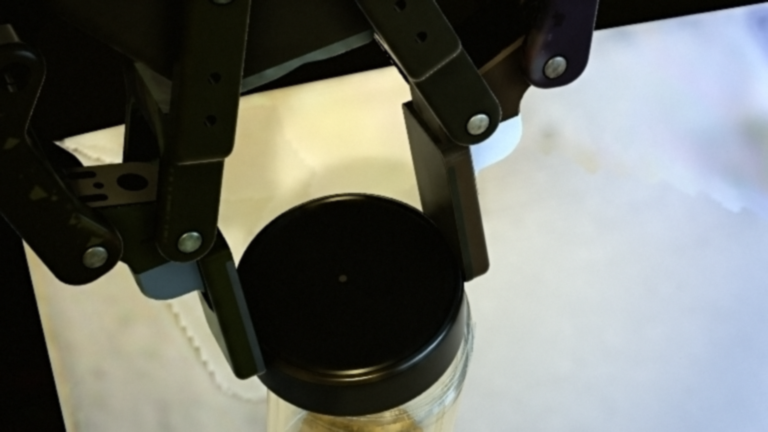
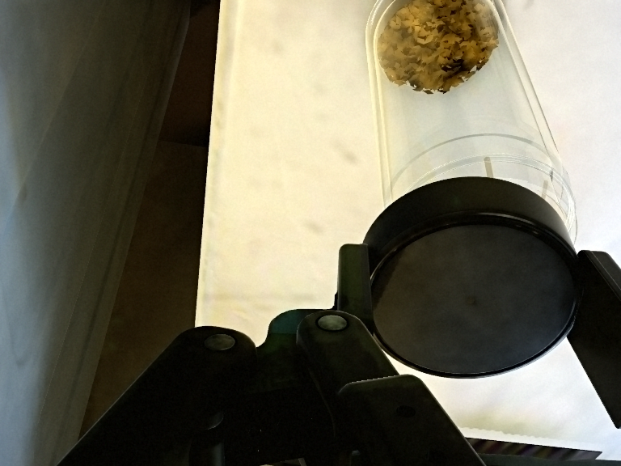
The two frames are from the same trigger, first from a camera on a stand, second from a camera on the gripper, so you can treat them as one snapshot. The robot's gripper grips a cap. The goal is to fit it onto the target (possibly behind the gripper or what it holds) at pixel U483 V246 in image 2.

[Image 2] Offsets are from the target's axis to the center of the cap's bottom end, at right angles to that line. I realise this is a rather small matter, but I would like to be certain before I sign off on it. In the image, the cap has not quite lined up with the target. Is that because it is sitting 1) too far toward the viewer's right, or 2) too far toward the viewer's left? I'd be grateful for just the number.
2
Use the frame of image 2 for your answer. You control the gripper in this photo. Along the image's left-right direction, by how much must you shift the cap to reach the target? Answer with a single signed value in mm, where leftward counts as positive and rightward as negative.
-5.6 mm
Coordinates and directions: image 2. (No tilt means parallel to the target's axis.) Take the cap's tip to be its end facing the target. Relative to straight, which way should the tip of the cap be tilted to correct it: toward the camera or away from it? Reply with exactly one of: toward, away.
toward
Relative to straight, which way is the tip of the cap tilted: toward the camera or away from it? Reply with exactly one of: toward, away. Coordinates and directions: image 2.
away
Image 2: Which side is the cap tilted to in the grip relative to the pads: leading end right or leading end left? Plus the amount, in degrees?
0°
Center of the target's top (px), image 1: (371, 314)
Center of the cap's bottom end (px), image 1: (352, 319)
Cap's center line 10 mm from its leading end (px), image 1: (348, 294)
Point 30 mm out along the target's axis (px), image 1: (374, 252)
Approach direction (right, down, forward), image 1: [-0.03, 0.48, 0.88]
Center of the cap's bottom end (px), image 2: (463, 264)
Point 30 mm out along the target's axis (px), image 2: (505, 348)
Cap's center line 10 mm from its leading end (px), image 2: (468, 291)
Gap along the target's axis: 4.7 mm
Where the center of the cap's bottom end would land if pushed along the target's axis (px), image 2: (460, 250)
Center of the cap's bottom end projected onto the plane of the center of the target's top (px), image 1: (352, 328)
